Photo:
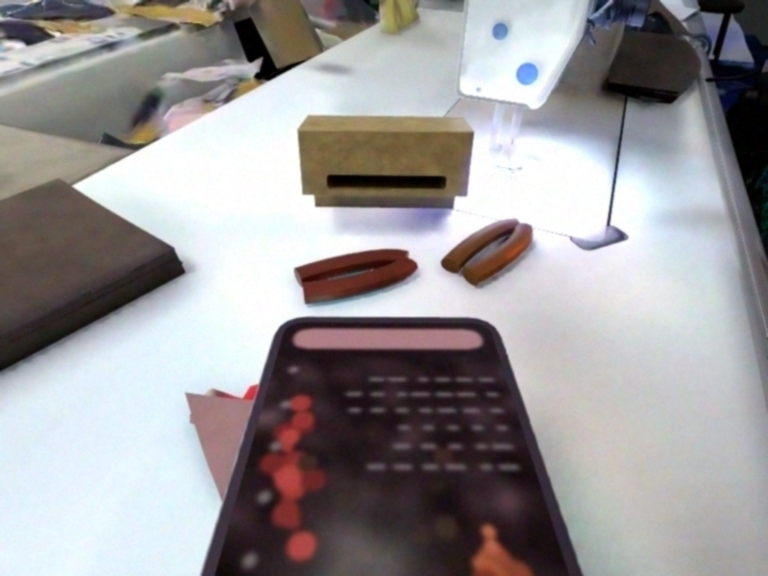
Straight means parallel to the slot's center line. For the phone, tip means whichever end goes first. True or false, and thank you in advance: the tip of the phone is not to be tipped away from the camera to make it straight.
False
